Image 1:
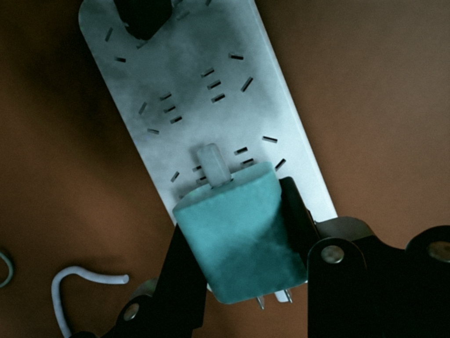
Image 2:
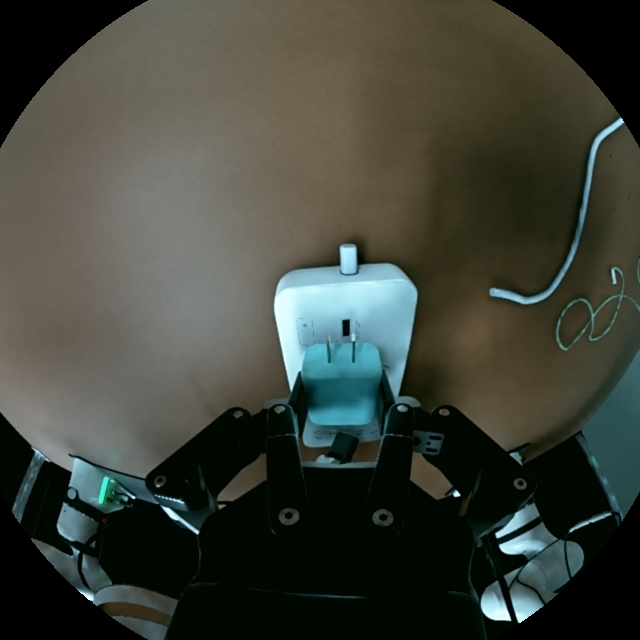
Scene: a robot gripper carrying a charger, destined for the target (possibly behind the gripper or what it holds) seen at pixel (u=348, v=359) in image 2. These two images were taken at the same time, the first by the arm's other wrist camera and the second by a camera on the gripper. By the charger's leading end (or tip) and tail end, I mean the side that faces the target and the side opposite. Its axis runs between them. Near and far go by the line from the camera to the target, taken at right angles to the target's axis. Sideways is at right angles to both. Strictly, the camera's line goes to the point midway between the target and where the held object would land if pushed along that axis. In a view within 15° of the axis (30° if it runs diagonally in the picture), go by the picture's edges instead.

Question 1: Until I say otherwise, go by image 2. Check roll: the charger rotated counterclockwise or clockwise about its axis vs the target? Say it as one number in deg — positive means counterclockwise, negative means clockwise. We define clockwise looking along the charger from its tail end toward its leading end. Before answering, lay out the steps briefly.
Across its leading end, its midline runs from (314, 368) to (369, 367)
Matched to the target, that would run from (314, 368) to (369, 368)
So it's rolled about 0°
Answer: 0
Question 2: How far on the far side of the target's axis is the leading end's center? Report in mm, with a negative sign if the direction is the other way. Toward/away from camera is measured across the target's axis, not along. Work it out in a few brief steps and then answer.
Image 2: leading end at (341, 368), target at (348, 359)
Image 1: leading end at (246, 215), target at (236, 202)
Let g be the gap along the axis, d the offset away from image 2's camera, and s the offset to the right in image 2
s ≈ -5.8 mm
In image 2 it looks 4.7 mm out along the axis: 0.68 g + 0.73 d + 0.02 s = 4.7
In image 1 it looks 3.0 mm out along the axis: 0.46 g - 0.45 d + 0.77 s = 3.0
Solving: g = 11.9 mm, d = -4.5 mm
Answer: -4.5
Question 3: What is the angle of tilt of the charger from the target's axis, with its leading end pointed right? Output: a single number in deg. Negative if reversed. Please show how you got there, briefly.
Leading end at (341, 368)
20 mm back along its center line: (341, 392)
If it were straight, that would be at (346, 392)
The difference has a component of 4.4 px left
At about 1.74 px/mm, that's 4.4 / 1.74 = 2.5 mm
Its tail end leans asin(2.5 / 20) = 7° that way, so its leading end points right
Answer: 7
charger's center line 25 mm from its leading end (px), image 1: (241, 242)
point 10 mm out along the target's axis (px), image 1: (232, 210)
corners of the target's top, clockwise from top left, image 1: (128, 137), (274, 60), (358, 275), (210, 300)
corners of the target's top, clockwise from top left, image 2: (270, 292), (420, 280), (398, 401), (295, 412)
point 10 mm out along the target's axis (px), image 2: (351, 369)
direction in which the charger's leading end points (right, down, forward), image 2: [0.06, -0.55, 0.83]
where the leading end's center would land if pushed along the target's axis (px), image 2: (339, 356)
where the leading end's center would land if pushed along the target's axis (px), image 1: (250, 205)
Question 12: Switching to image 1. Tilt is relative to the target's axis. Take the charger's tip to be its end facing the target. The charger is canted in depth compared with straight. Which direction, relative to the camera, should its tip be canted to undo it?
Toward the camera
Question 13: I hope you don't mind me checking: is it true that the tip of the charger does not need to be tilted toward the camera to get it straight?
No
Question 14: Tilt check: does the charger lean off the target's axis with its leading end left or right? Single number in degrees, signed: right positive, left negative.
-5
